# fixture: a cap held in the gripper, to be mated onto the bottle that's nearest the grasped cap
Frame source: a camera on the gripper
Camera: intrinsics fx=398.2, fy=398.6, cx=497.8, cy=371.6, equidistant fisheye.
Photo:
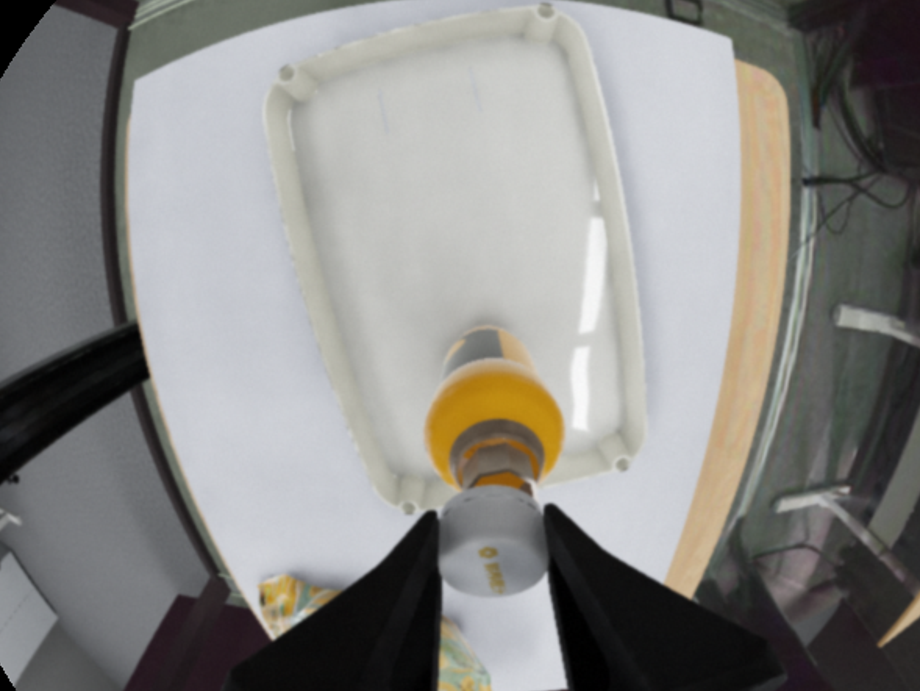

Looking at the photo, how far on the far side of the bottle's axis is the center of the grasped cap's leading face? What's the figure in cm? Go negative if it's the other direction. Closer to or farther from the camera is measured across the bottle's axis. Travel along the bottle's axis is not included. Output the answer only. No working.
-0.19
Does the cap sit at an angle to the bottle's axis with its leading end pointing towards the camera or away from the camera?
Towards
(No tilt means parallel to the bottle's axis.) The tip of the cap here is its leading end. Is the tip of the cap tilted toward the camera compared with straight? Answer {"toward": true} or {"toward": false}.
{"toward": true}
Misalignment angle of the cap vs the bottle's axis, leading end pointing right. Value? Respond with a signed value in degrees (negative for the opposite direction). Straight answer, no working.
0.7
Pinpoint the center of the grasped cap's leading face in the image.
(491, 520)
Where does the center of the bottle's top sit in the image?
(501, 500)
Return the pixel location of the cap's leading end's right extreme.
(542, 516)
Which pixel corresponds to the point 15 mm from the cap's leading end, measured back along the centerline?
(493, 560)
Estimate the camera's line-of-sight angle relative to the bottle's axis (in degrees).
39.0°
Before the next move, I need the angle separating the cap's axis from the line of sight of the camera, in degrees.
49.1°
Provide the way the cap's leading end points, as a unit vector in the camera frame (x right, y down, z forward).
[-0.05, -0.46, 0.88]
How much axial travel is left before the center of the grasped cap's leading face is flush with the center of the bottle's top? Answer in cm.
1.21 cm
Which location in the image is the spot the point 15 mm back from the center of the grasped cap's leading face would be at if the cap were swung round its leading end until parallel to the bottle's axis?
(493, 556)
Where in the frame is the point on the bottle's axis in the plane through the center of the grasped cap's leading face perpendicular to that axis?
(503, 524)
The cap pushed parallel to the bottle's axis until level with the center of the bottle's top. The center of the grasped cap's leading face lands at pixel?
(489, 496)
